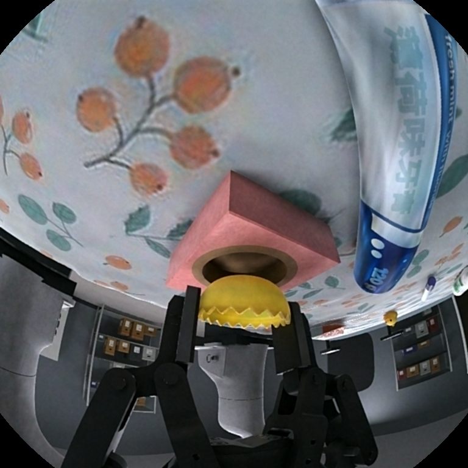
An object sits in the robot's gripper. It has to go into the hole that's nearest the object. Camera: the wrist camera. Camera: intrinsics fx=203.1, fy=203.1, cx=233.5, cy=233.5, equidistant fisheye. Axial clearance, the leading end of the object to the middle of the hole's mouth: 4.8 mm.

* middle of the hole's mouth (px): [244, 275]
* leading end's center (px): [245, 282]
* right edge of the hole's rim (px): [286, 273]
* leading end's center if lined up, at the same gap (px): [244, 283]
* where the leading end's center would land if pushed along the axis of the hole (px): [244, 274]
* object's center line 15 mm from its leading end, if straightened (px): [245, 309]

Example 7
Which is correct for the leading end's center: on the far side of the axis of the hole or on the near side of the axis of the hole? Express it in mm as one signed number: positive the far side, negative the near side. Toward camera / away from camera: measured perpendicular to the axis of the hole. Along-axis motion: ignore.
-0.3

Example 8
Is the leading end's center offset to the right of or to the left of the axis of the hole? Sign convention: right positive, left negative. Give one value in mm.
0.1

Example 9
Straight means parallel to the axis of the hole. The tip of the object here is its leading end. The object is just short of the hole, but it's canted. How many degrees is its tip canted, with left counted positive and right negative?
-4°

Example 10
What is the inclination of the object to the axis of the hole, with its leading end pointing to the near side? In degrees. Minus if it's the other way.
4

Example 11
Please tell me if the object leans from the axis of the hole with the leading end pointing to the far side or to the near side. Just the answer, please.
near side
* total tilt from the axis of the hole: 6°
